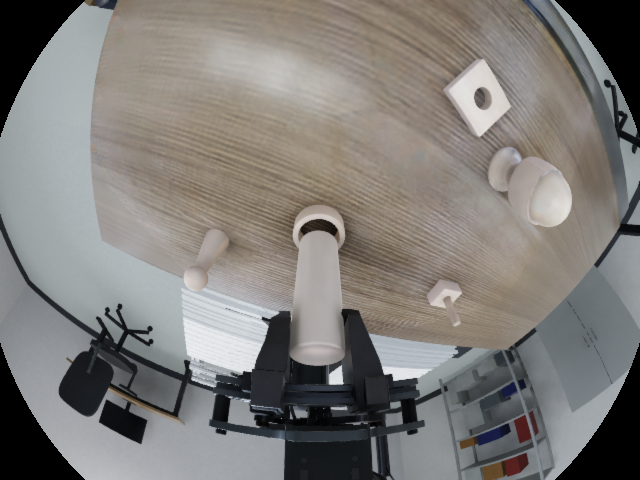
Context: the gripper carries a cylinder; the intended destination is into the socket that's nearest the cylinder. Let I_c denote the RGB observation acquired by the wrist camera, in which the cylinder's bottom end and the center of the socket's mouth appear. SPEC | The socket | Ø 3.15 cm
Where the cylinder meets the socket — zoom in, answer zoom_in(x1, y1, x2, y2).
zoom_in(210, 210, 410, 410)
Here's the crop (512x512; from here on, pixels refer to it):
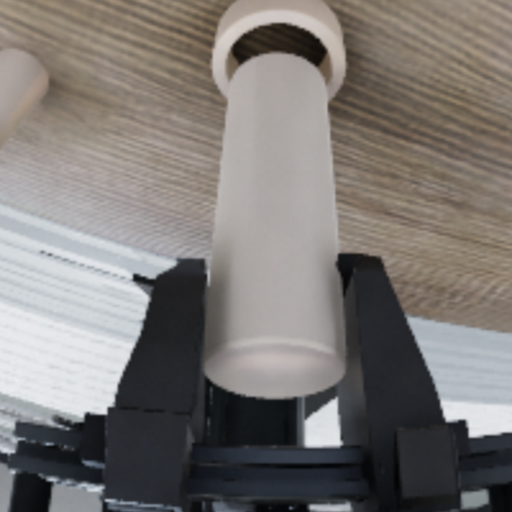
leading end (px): (277, 91)
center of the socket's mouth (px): (278, 69)
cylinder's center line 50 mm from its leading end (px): (275, 223)
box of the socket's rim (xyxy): [226, 24, 331, 109]
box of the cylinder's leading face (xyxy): [229, 51, 326, 126]
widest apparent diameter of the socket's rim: 105 px
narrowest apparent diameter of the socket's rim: 85 px
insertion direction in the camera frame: [0.01, -0.59, 0.81]
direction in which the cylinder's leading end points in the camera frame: [0.00, -0.62, 0.79]
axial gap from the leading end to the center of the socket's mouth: 3.7 mm
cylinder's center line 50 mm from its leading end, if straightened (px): (275, 218)
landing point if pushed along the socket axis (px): (277, 83)
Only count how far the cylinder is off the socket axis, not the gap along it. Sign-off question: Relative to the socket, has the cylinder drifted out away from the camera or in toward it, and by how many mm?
Out away from the camera, 5.6 mm
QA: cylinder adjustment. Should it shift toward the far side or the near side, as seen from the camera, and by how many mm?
Near side, 5.6 mm
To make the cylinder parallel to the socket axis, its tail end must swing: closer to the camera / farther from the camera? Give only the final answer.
closer
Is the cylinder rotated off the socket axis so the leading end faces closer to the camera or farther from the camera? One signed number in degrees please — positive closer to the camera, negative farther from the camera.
2
